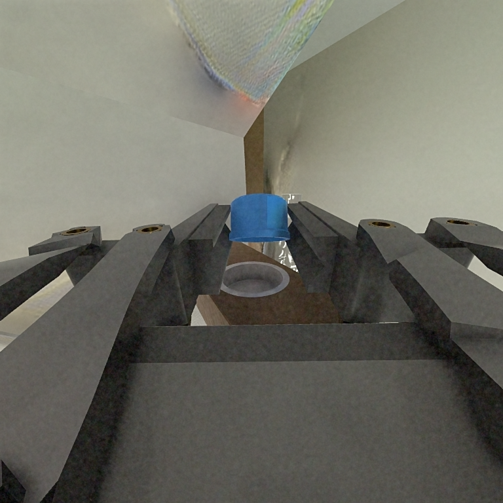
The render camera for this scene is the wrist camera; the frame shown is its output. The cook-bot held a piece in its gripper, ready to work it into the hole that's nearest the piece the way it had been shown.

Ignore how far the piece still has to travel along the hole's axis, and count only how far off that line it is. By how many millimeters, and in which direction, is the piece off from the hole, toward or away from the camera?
4.1 mm toward the camera

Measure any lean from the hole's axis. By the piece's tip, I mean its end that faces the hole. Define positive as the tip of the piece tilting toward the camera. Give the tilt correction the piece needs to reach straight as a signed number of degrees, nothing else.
-22

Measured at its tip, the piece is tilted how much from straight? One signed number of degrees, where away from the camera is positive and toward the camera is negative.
-22°

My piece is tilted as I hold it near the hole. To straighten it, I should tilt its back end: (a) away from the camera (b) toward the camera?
b

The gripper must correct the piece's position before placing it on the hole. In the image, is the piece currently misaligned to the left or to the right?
To the right
